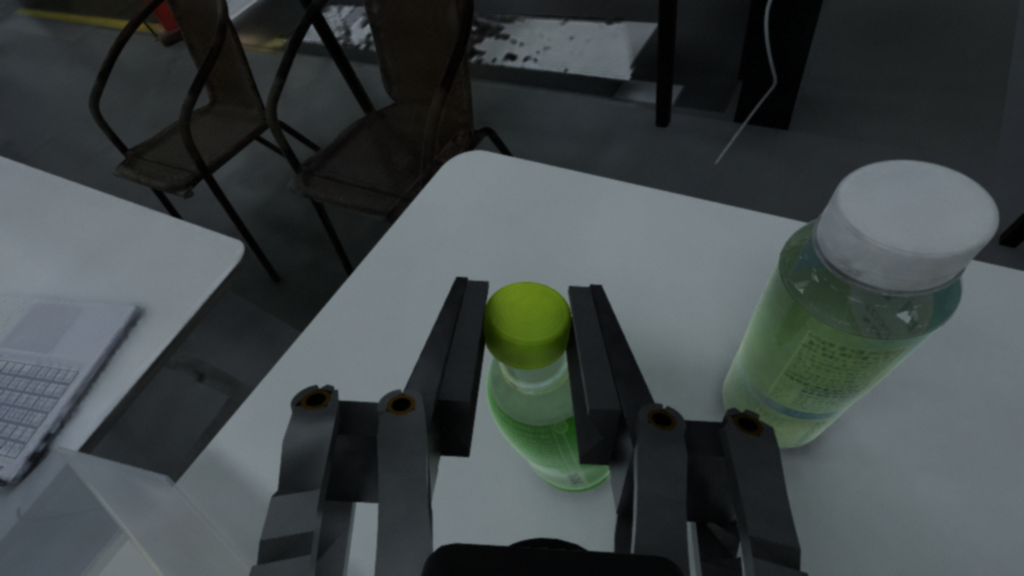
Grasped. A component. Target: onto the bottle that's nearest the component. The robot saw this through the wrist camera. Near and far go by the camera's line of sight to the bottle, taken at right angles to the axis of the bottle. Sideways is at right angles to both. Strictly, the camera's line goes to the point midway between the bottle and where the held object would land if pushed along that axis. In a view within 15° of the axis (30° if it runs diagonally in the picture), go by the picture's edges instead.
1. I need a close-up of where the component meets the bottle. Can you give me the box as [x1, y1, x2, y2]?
[450, 290, 600, 440]
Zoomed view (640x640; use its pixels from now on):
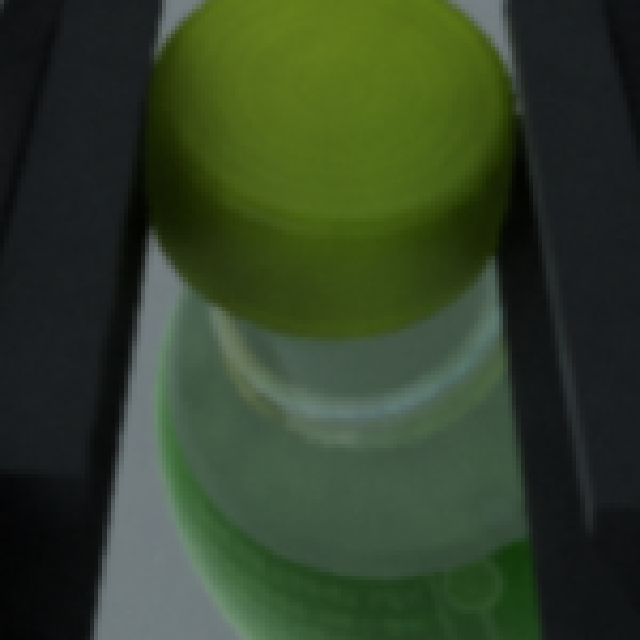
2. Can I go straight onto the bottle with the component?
No. Swing the component's upper end 17.7° to the left and 5.7° toward the viewer, pivoting on its lower end. Move the component 5 mm away from the viewer. Then push it straight on.
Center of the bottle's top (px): [334, 218]
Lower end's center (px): [325, 189]
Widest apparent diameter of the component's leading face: 362 px
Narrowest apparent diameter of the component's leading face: 281 px
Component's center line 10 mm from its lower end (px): [331, 110]
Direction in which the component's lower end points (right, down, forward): [-0.03, 0.71, 0.70]
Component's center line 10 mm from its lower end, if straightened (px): [300, 132]
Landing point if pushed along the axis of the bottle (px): [357, 261]
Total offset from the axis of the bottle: 5 mm
